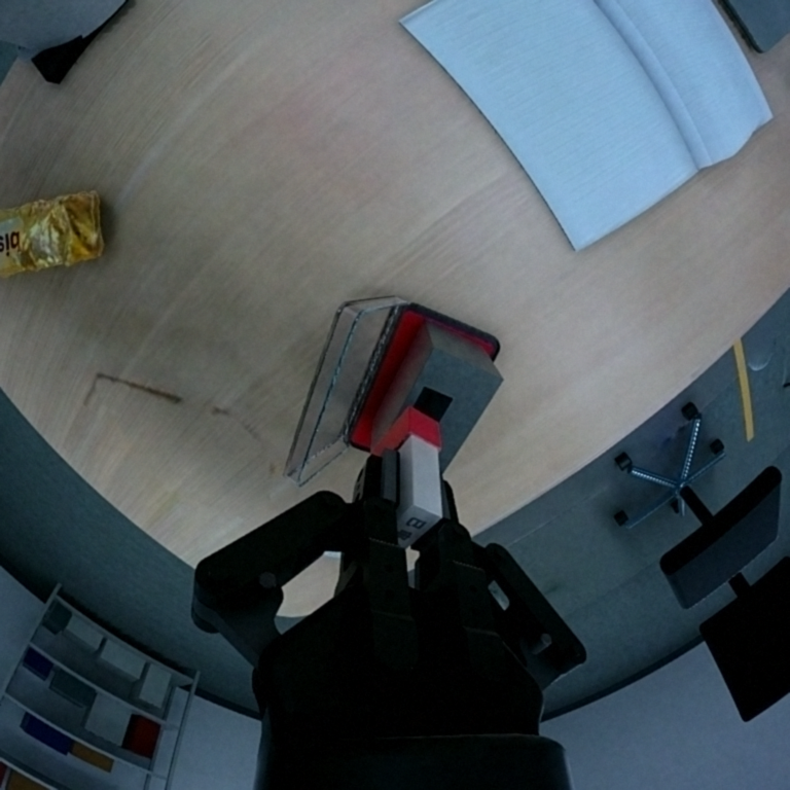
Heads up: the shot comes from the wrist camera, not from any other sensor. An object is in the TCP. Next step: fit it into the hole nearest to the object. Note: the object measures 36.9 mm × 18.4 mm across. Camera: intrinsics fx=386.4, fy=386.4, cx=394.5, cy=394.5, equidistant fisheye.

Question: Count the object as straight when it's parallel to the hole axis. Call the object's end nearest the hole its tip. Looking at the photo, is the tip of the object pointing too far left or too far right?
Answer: It's pointing too far right.

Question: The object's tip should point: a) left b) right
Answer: a

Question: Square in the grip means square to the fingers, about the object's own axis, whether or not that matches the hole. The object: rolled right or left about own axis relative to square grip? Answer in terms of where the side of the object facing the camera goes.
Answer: Right

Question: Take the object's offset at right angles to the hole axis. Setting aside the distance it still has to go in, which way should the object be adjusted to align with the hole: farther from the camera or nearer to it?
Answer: Farther

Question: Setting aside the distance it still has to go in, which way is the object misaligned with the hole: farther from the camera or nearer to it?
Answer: Nearer

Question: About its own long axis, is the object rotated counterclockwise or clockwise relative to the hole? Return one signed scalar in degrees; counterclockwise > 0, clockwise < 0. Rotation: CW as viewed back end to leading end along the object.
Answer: -8.4

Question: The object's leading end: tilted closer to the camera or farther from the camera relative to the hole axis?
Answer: Closer

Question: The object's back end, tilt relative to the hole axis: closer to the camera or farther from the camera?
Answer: Farther

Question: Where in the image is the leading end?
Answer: (403, 438)

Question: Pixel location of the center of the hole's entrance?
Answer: (424, 417)

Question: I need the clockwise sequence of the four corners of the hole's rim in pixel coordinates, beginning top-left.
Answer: (424, 386), (453, 398), (424, 446), (396, 436)

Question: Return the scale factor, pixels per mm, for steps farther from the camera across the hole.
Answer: 1.4

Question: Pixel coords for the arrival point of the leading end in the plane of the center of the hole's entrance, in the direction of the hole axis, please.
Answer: (401, 407)

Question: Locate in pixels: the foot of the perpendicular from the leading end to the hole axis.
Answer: (429, 449)
